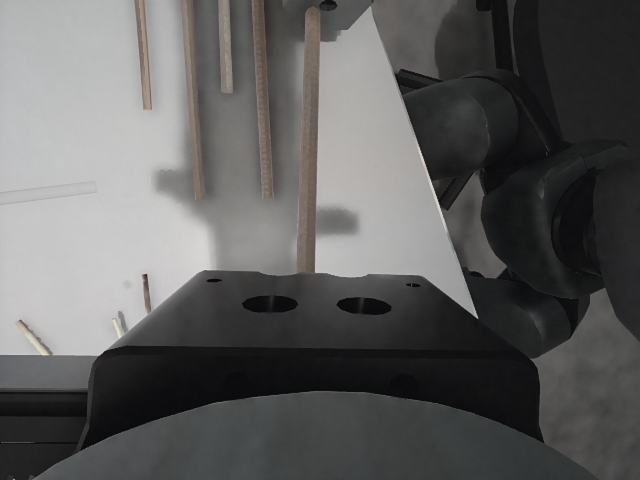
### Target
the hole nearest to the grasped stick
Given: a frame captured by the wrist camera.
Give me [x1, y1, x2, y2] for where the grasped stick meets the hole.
[260, 0, 360, 100]
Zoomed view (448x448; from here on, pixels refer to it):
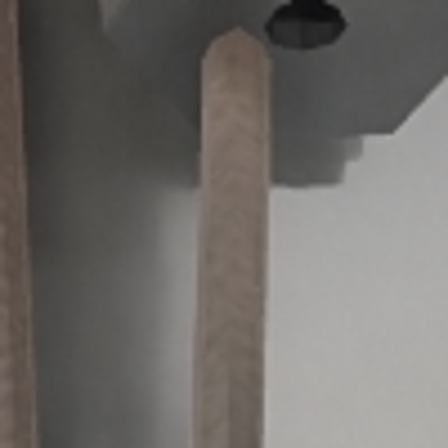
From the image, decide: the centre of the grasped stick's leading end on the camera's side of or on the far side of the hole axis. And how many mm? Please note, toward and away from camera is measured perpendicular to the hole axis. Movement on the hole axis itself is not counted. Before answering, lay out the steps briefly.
Leading end at (236, 58), hole at (306, 25)
Gap along the axis ≈ 3.4 mm
Pushed straight in, it lands at (234, 28)
Its miss has a component of 3.3 px towards the camera
Scale that way ≈ 6.75 px/mm
Offset = 3.3 / 6.75 = 0.5 mm
Final answer: 0.5 mm to the camera's side
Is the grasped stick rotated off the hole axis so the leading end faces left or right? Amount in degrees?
3° right
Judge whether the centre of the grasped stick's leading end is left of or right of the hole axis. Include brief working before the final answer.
Leading end at (236, 58), hole at (306, 25)
Gap along the axis ≈ 3.4 mm
Pushed straight in, it lands at (234, 28)
Its miss has a component of 71.9 px left
Scale that way ≈ 9.3 px/mm
Offset = 71.9 / 9.3 = 7.7 mm
Final answer: left
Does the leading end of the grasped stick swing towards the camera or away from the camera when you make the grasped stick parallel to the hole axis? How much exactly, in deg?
13° towards
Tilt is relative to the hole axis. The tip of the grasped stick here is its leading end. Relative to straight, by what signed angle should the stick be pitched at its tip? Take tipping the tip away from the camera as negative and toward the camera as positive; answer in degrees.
+13°
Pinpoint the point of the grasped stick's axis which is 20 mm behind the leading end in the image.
(232, 204)
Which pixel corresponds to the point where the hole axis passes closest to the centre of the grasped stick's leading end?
(308, 55)
